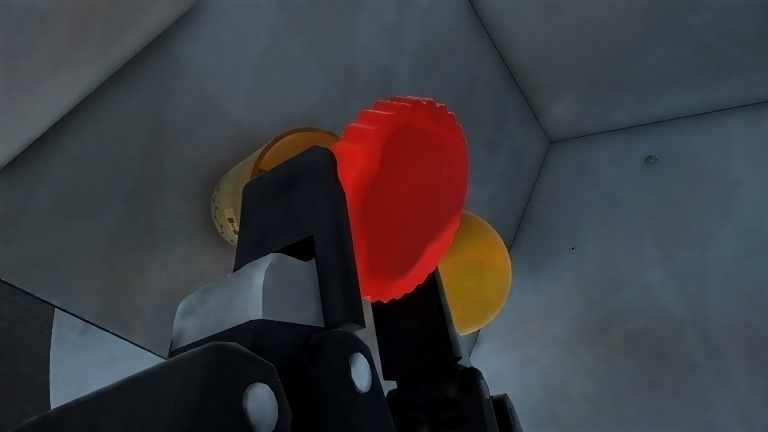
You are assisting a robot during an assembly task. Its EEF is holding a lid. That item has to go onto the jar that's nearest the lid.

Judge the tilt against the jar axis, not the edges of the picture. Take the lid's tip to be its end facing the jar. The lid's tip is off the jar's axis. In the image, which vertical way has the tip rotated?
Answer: Up
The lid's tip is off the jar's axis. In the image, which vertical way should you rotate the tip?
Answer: Down
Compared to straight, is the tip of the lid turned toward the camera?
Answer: Yes
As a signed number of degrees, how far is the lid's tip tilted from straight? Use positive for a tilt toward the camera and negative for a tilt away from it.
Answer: +7.8°
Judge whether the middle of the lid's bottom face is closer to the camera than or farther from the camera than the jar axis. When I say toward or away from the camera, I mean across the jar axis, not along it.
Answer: farther
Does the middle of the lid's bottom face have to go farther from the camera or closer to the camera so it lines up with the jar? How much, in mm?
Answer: 1.5 mm closer
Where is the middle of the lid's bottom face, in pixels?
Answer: (391, 198)
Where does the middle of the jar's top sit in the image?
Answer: (319, 198)
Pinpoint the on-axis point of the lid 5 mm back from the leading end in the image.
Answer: (406, 203)
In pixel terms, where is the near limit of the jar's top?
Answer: (248, 206)
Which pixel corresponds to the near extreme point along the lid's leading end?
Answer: (311, 215)
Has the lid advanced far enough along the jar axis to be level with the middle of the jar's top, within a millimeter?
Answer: no
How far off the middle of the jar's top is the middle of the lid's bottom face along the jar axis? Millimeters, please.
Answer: 32.5 mm
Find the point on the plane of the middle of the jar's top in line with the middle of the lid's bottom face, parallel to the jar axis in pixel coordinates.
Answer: (324, 206)
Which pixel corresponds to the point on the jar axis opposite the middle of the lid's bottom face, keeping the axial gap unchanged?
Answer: (385, 188)
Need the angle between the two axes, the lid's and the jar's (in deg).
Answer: 20.7
